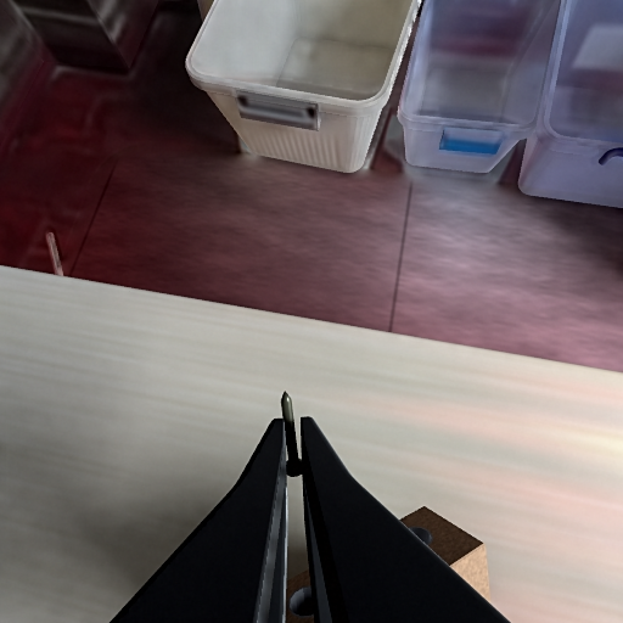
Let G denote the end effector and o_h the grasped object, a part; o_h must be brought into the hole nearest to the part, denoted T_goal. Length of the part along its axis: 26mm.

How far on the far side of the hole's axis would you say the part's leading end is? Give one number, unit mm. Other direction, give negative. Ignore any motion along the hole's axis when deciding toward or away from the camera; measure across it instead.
8.2
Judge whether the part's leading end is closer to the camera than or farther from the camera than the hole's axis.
farther
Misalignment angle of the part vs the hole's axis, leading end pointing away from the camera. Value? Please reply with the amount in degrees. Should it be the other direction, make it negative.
18
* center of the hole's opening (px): (306,601)
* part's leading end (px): (294,468)
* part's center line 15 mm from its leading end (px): (289,424)
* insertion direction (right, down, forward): [0.13, 0.98, 0.12]
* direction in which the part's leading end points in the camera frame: [0.08, 0.91, 0.41]
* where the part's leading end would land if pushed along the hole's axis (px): (310,576)
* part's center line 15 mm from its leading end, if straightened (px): (286,415)
